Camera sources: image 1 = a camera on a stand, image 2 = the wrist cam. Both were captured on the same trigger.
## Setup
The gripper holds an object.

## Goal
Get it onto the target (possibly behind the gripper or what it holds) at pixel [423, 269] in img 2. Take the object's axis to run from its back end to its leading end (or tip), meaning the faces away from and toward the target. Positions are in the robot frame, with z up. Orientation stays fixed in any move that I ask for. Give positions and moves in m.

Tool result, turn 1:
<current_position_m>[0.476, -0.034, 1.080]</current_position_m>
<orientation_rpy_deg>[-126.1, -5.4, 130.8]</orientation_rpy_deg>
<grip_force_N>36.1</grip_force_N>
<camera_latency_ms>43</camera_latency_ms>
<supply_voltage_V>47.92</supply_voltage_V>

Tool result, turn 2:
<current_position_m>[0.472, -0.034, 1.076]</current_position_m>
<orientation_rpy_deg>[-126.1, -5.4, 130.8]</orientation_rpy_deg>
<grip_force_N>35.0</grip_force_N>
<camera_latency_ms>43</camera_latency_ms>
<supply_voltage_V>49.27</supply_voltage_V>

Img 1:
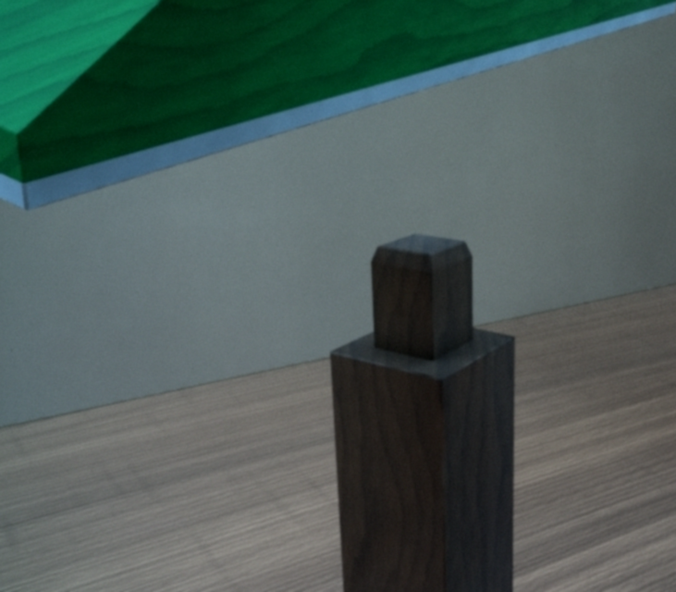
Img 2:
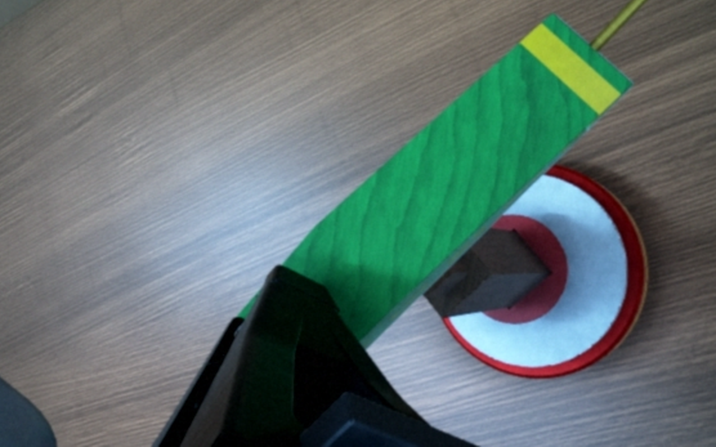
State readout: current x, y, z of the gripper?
[0.472, -0.034, 1.076]

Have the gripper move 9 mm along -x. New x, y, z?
[0.463, -0.034, 1.076]

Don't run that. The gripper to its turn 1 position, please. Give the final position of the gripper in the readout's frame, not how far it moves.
[0.476, -0.034, 1.080]
